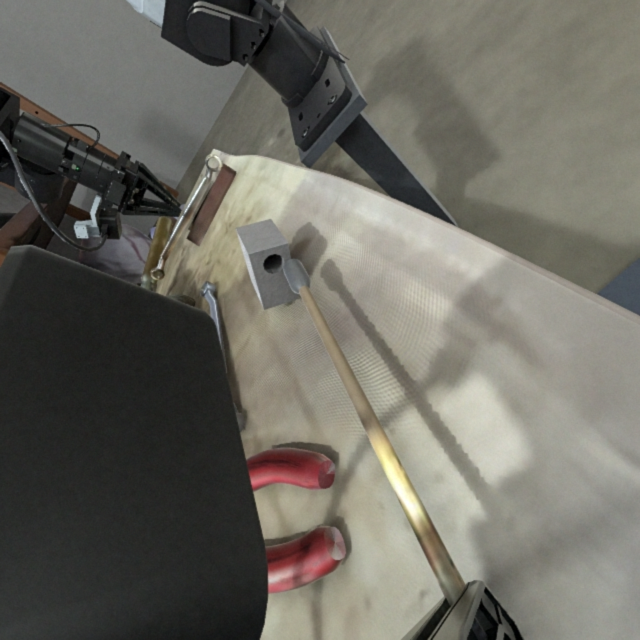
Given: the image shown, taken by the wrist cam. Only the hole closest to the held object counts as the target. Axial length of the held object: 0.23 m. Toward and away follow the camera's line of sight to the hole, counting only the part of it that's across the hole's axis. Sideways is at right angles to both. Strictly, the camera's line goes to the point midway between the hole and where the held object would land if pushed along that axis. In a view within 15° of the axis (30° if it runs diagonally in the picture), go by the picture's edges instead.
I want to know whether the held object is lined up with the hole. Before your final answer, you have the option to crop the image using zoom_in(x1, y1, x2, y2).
zoom_in(250, 230, 350, 330)
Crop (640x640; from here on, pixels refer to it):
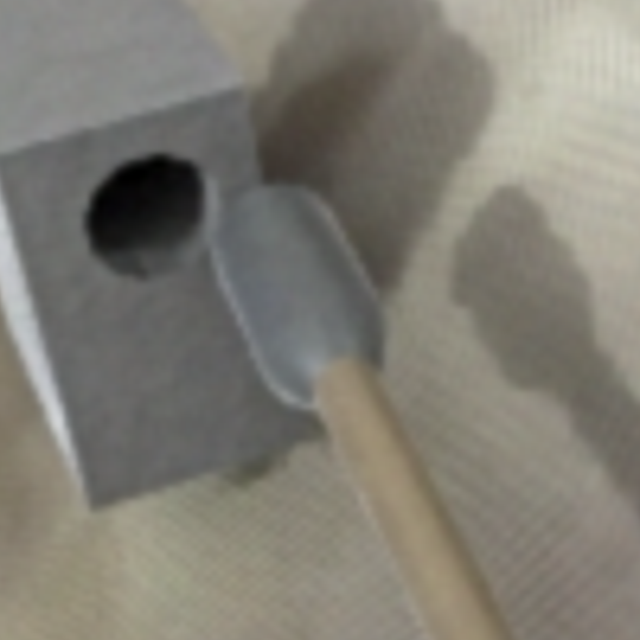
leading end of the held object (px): [272, 240]
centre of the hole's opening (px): [153, 218]
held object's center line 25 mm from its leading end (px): [337, 369]
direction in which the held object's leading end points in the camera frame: [-0.32, -0.63, 0.70]
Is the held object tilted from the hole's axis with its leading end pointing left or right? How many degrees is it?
4° right
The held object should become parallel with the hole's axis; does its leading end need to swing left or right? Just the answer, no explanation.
left
